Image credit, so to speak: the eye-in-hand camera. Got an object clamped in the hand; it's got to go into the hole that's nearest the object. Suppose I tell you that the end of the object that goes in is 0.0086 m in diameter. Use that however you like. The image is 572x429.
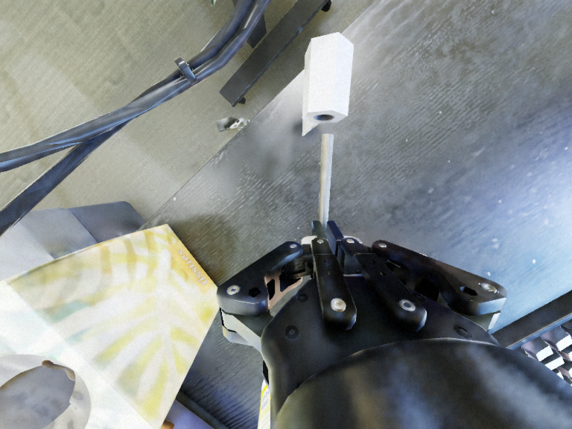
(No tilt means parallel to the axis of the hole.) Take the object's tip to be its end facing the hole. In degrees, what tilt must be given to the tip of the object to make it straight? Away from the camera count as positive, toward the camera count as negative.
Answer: +9°

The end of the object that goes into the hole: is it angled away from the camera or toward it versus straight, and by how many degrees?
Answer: Toward the camera, 9°

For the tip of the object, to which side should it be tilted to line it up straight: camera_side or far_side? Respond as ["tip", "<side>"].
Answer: ["tip", "far_side"]

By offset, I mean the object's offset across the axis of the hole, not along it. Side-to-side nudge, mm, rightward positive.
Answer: -3.6 mm

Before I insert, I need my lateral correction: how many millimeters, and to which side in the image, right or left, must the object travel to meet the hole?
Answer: 3.6 mm, left

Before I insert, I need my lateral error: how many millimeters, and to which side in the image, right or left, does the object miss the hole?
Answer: 3.6 mm, right
